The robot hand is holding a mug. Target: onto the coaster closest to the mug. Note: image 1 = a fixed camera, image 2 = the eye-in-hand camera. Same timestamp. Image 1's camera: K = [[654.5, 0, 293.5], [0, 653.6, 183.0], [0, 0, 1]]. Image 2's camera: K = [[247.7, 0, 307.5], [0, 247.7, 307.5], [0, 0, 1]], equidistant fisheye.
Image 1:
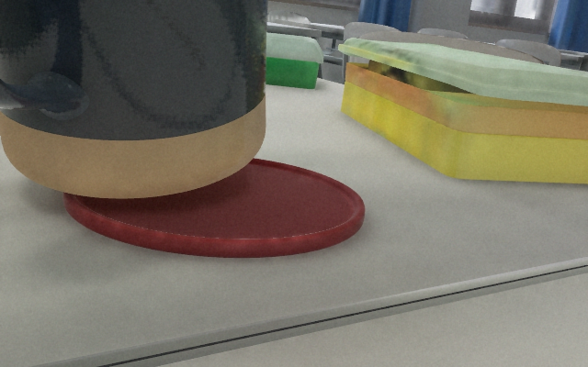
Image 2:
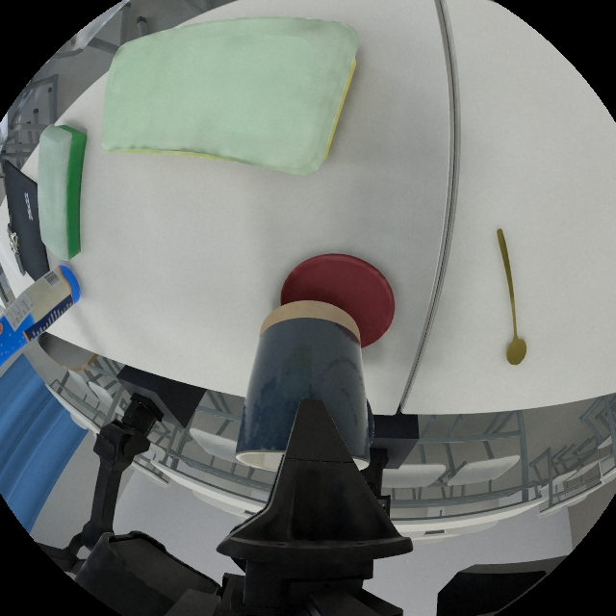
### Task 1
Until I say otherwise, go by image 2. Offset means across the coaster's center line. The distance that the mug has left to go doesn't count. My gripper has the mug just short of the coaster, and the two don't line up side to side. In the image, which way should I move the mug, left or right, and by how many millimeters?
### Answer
Right, 15.4 mm
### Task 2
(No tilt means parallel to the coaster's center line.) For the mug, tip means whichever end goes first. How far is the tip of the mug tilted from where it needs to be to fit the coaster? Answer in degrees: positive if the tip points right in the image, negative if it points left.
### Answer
-10°
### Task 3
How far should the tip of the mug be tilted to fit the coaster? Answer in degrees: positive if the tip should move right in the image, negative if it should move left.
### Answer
+10°
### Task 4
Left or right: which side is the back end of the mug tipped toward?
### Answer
Right
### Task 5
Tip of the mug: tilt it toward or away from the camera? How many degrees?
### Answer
Away, 7°
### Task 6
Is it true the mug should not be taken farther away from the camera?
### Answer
Yes
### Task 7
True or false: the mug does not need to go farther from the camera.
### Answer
True
